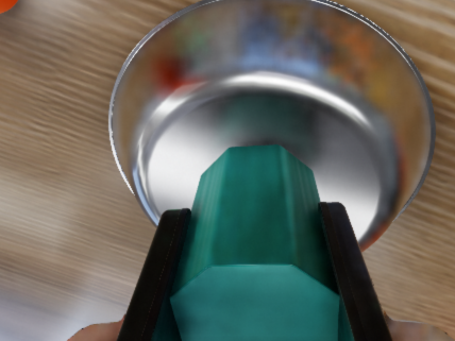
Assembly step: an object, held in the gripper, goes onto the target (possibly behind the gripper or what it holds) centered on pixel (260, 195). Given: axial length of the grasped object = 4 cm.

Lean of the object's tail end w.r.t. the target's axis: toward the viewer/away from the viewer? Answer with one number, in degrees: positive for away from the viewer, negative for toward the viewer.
-2
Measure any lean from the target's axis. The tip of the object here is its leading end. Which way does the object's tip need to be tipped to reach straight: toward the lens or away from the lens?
Toward the lens, by 2°.
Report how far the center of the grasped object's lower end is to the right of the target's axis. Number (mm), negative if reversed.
-1
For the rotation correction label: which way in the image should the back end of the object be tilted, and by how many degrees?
Left, 3°
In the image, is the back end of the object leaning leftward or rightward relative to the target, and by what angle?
Rightward, 3°
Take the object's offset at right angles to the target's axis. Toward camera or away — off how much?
5 mm toward the camera.
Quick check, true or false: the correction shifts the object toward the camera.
False
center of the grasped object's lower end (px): [257, 191]
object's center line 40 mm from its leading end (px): [256, 323]
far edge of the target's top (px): [254, 278]
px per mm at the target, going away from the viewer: 2.1
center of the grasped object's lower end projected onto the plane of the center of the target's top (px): [258, 184]
